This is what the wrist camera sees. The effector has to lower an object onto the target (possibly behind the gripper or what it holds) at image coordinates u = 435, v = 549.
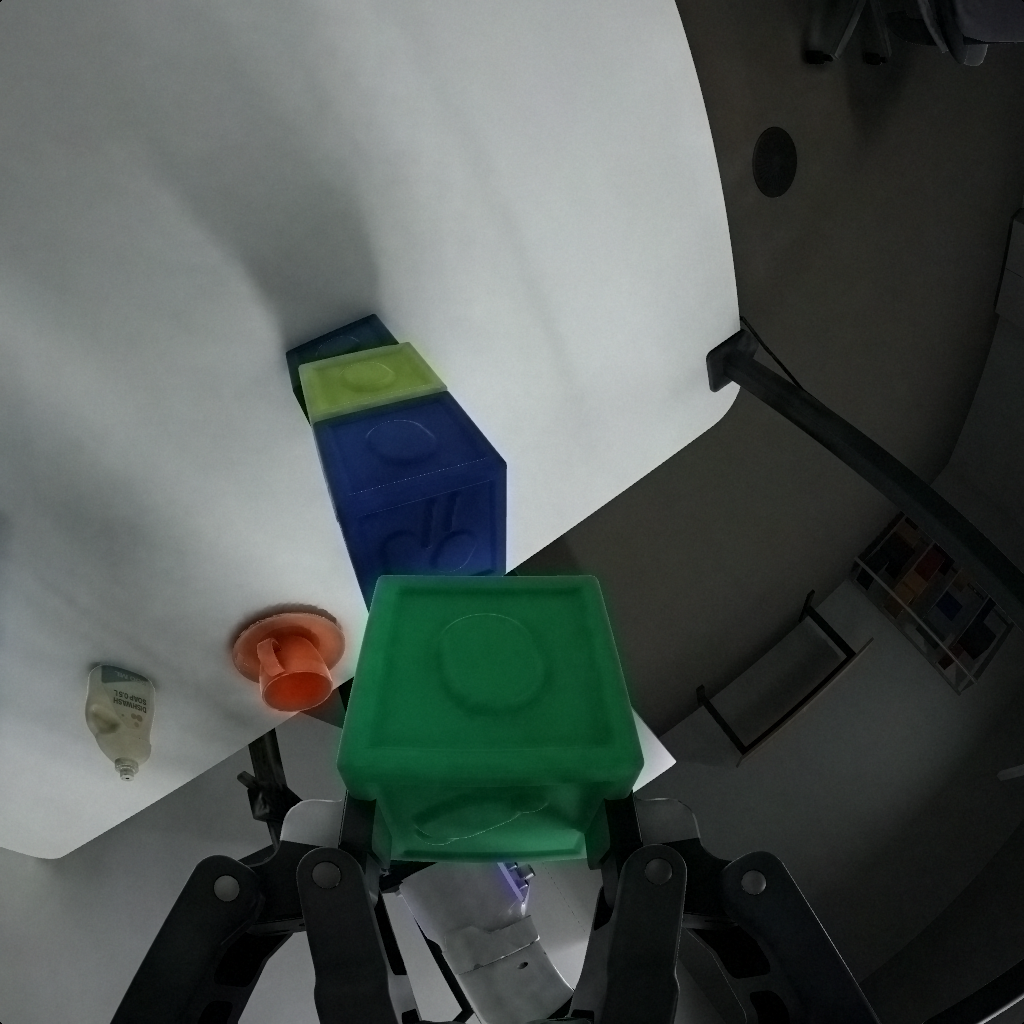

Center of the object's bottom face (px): (487, 646)
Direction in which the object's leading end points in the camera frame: [-0.04, -0.54, 0.84]
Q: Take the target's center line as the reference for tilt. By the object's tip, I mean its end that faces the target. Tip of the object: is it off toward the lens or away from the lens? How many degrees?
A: Away from the lens, 16°
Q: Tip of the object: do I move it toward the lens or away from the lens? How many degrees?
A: Toward the lens, 16°
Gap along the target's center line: 41.2 mm
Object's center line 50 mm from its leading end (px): (489, 815)
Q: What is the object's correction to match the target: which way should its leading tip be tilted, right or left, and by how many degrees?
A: Left, 21 degrees
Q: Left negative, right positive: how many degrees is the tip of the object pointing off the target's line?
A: 21°
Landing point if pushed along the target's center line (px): (434, 549)
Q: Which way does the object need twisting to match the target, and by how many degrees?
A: Counterclockwise, 3°
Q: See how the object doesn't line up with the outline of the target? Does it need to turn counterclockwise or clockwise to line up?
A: counterclockwise
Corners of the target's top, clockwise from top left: (339, 512), (510, 462), (507, 576), (371, 623)
